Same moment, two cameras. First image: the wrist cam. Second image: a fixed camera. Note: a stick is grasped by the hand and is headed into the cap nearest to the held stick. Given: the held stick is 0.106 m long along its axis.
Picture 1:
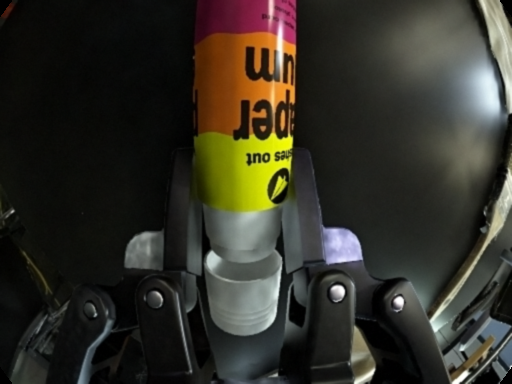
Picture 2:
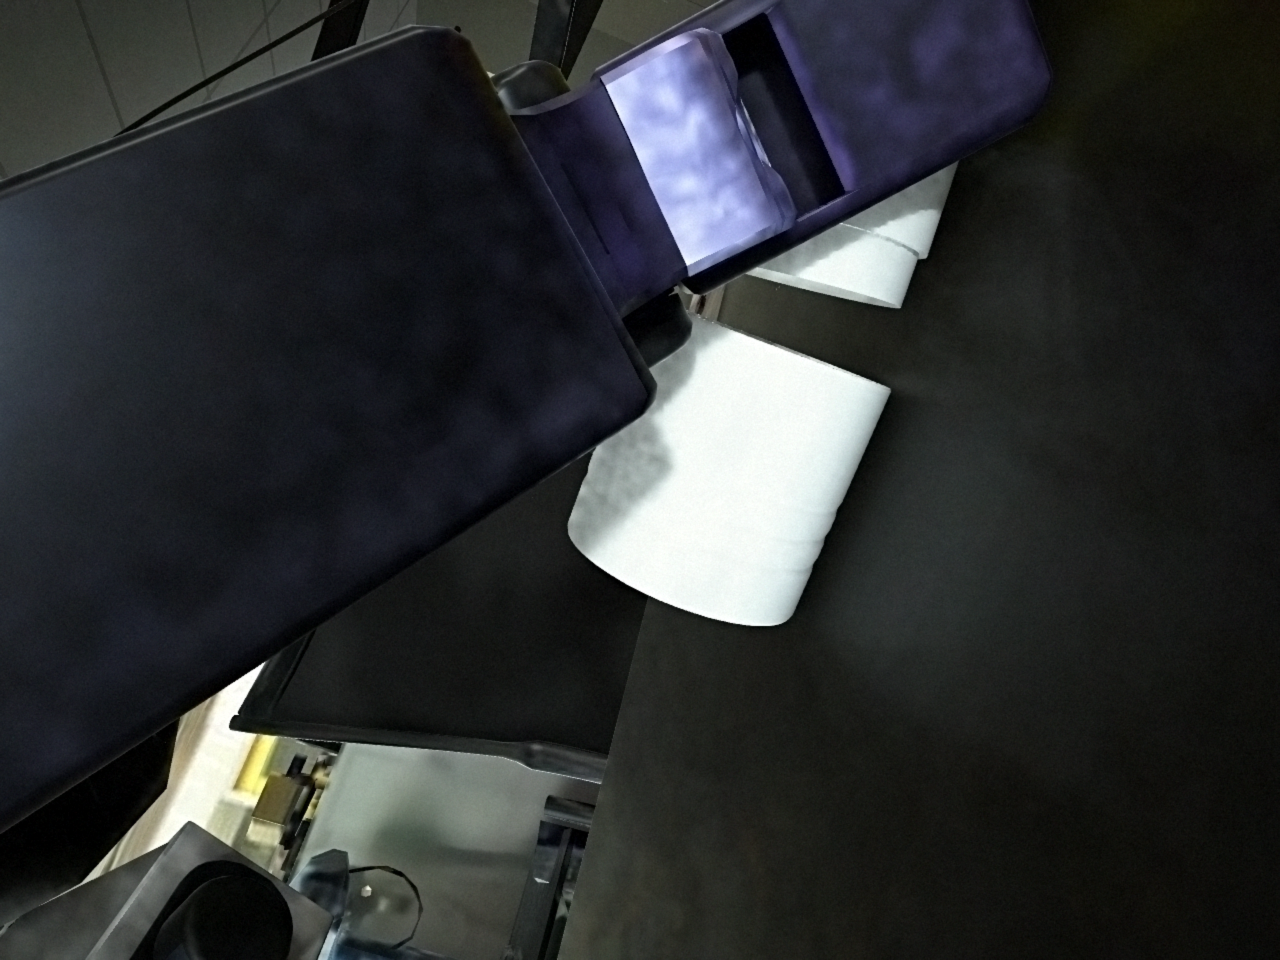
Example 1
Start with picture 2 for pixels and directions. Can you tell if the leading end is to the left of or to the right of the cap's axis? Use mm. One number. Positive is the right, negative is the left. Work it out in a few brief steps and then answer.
Leading end at (794, 286), cap at (768, 342)
Gap along the axis ≈ 7.0 mm
Pushed straight in, it lands at (771, 343)
Its miss has a component of 3.1 px to the right
Scale that way ≈ 8.49 px/mm
Offset = 3.1 / 8.49 = 0.4 mm
So: 0.4
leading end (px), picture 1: (243, 242)
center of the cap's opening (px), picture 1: (242, 258)
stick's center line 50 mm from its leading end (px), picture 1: (243, 98)
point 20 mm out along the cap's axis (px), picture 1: (242, 210)
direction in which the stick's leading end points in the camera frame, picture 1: [-0.02, 0.93, 0.37]
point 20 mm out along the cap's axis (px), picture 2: (835, 175)
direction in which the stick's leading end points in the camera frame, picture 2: [-0.24, 0.95, 0.22]
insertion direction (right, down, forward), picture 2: [-0.35, 0.91, 0.21]
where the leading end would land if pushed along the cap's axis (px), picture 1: (243, 258)
